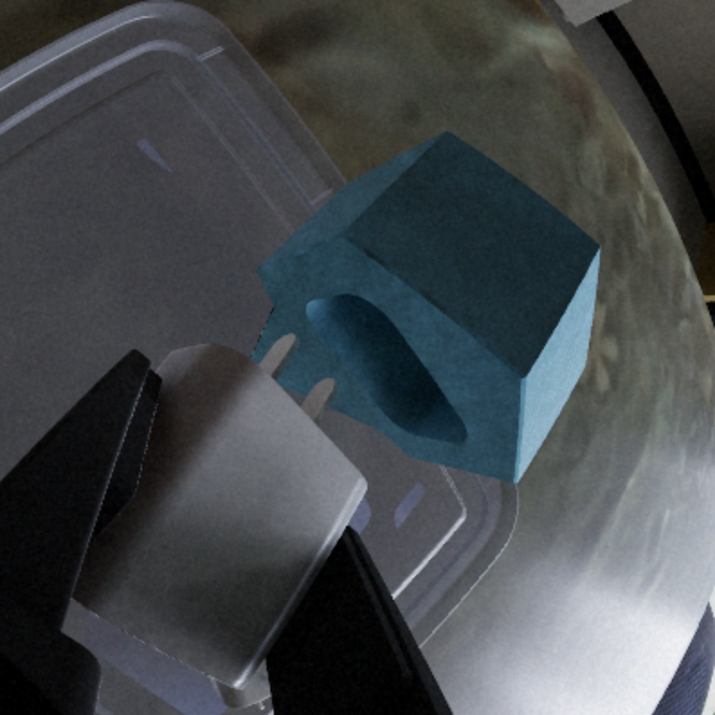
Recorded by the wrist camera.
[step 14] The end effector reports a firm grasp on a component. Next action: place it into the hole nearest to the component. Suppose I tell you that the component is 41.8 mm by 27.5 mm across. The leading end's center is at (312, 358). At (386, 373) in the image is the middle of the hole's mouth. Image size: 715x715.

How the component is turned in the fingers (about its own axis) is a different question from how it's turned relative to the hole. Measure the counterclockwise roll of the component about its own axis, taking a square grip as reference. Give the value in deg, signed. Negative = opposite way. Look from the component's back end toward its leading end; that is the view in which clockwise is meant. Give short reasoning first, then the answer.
Across its leading end, its midline runs from (290, 333) to (332, 382)
Square in the fingers, that would run from (286, 334) to (336, 382)
So it's rolled about 10° clockwise
So: -10
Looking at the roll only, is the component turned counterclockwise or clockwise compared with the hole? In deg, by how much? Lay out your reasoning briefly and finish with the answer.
Across its leading end, its midline runs from (290, 333) to (332, 382)
Matched to the hole, that would run from (287, 334) to (335, 382)
So it's rolled about 7° clockwise
So: Clockwise, 7 degrees
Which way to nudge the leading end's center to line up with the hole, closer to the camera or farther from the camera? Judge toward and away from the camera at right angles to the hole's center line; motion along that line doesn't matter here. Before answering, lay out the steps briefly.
Leading end at (312, 358), hole at (386, 373)
Gap along the axis ≈ 12.8 mm
Pushed straight in, it lands at (351, 314)
Its miss has a component of 21.3 px closer to the camera
Scale that way ≈ 2.05 px/mm
Offset = 21.3 / 2.05 = 10.4 mm
So: Farther
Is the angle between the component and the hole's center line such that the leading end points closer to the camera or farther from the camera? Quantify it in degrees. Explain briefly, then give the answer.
If it were straight, the component would be seen about 69° from end-on
It's seen about 62° from end-on
Its back end leans 69 - 62 = 7° closer to the camera, so its leading end points farther from the camera
So: Farther, 7 degrees
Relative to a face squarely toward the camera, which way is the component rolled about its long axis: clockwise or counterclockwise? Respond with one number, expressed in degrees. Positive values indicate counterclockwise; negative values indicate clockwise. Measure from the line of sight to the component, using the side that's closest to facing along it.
-31
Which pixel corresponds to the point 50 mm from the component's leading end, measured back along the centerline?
(162, 582)
